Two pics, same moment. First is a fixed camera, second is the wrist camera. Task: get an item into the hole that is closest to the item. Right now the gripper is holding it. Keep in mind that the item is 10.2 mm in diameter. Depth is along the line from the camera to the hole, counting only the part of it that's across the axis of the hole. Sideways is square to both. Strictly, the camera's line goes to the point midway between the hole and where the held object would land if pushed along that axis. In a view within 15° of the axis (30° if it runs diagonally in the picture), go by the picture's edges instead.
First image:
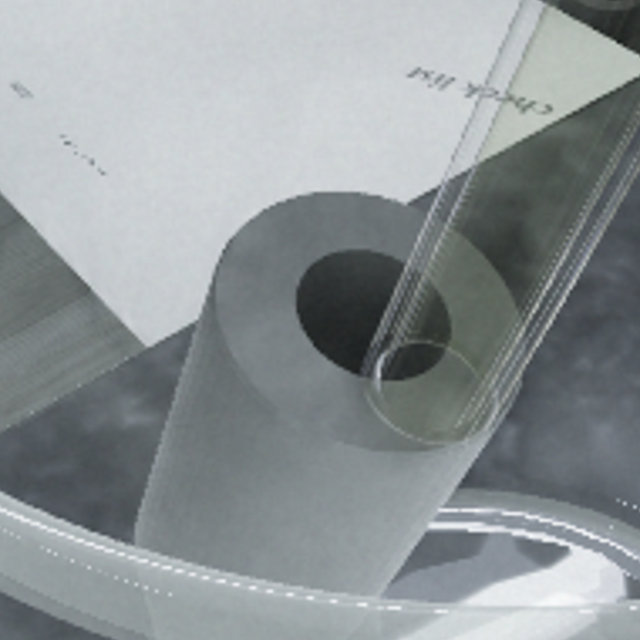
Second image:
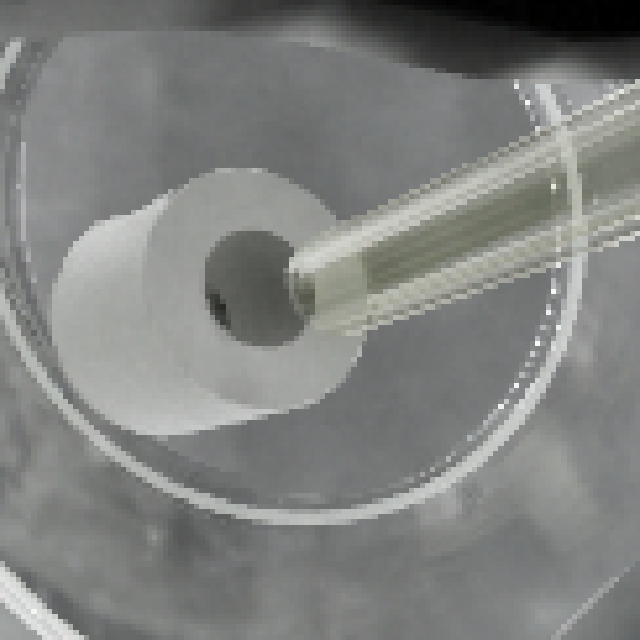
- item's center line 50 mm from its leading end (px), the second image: (529, 206)
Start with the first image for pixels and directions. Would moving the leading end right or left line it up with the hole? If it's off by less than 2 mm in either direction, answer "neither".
left
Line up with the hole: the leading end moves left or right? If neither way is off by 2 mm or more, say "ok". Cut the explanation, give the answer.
left
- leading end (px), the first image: (429, 387)
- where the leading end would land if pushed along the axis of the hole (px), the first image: (424, 396)
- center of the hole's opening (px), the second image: (259, 288)
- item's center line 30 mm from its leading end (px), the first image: (587, 76)
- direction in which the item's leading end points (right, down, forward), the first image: [-0.25, 0.60, 0.76]
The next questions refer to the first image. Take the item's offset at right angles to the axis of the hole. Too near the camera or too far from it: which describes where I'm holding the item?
Too near the camera.
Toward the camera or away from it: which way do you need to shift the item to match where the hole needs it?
Away
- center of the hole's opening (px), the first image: (374, 313)
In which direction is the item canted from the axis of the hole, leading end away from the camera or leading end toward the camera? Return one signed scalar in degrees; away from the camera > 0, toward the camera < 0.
-1
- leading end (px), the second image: (333, 286)
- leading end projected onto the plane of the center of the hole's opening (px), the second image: (329, 287)
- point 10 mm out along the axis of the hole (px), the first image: (415, 227)
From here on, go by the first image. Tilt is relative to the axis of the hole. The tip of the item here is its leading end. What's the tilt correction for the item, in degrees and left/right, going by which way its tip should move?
2° left
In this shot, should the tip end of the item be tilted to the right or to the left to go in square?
It should be tilted to the left.
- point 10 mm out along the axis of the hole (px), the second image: (292, 275)
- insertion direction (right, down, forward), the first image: [-0.27, 0.57, 0.78]
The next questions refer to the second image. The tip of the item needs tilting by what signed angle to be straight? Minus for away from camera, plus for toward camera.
+2°
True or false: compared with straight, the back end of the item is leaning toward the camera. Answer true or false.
true
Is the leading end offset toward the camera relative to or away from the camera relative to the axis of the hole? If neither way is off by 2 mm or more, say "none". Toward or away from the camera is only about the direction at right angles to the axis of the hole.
away
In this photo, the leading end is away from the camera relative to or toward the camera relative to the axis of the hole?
away
